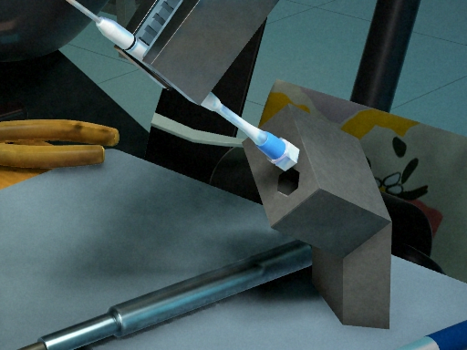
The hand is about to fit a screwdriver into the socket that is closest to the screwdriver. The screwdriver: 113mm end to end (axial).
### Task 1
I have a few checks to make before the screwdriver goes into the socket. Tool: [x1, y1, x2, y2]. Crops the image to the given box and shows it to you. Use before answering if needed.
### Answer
[190, 50, 340, 200]
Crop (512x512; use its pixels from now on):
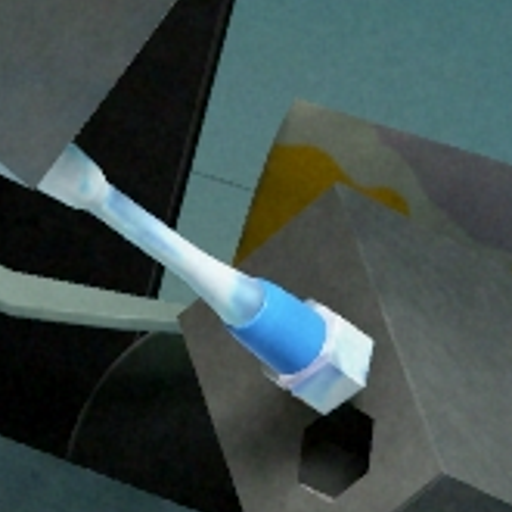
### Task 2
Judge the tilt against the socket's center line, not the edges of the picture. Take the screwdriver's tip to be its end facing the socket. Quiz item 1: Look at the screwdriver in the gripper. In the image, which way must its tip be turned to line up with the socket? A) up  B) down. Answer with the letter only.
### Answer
A
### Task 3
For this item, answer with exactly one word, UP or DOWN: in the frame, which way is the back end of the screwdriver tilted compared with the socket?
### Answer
UP
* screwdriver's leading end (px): [335, 370]
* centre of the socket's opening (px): [335, 450]
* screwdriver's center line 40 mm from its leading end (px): [72, 178]
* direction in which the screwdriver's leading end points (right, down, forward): [0.61, 0.42, 0.67]
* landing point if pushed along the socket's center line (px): [365, 384]
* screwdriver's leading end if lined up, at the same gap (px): [305, 437]
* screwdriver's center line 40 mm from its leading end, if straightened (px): [43, 230]
